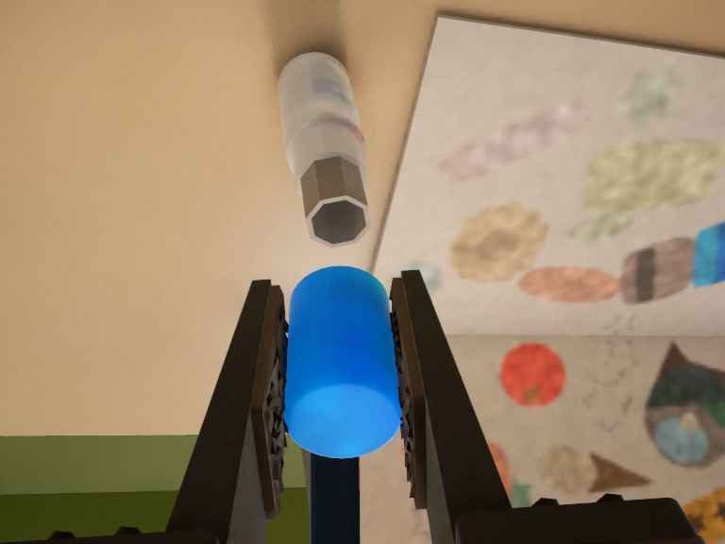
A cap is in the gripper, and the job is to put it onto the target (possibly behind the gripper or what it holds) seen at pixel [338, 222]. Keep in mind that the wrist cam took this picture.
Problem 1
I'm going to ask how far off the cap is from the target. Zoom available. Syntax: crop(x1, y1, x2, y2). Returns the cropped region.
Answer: crop(10, 104, 450, 544)
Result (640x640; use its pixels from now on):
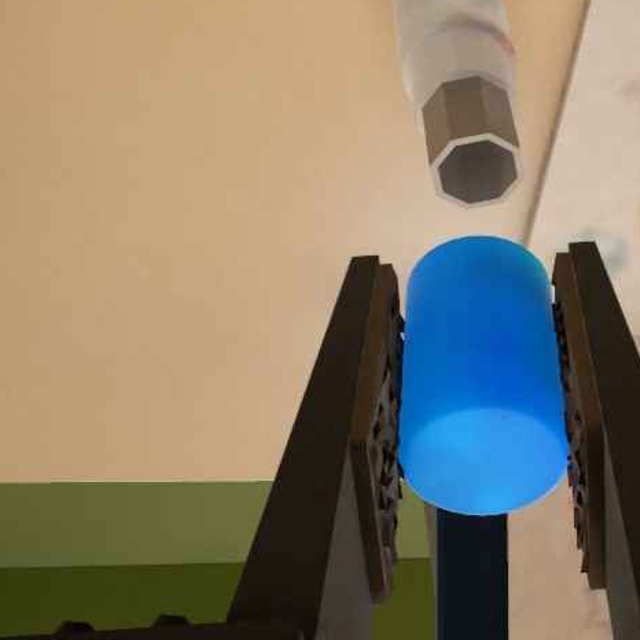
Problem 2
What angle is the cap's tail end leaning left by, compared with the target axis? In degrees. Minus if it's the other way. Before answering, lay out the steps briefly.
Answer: Leading end at (478, 292)
30 mm back along its center line: (483, 425)
If it were straight, that would be at (502, 437)
The difference has a component of 15.9 px left
At about 6.93 px/mm, that's 15.9 / 6.93 = 2.3 mm
Its tail end leans asin(2.3 / 30) = 4° that way, so its leading end points right
Answer: +4
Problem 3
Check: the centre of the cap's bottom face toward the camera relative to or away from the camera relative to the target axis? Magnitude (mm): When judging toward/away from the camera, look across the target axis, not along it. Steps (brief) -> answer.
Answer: Leading end at (478, 292), target at (477, 172)
Gap along the axis ≈ 34.9 mm
Pushed straight on, it lands at (457, 163)
Its miss has a component of 12.5 px toward the camera
Scale that way ≈ 4.08 px/mm
Offset = 12.5 / 4.08 = 3.1 mm
Answer: toward, 3.1 mm
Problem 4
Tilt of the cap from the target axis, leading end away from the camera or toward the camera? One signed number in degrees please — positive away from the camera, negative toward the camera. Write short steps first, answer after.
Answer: If it were straight, the cap would be seen about 46° from end-on
It's seen about 39° from end-on
Its tail end leans 46 - 39 = 7° toward the camera, so its leading end points away from the camera
Answer: +7
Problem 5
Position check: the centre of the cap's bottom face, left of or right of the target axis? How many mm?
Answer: left, 3.5 mm
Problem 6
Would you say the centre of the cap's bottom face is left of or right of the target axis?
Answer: left
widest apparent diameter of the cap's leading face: 144 px
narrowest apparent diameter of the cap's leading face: 111 px
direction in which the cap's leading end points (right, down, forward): [-0.05, -0.60, 0.80]
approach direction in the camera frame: [-0.14, -0.67, 0.73]
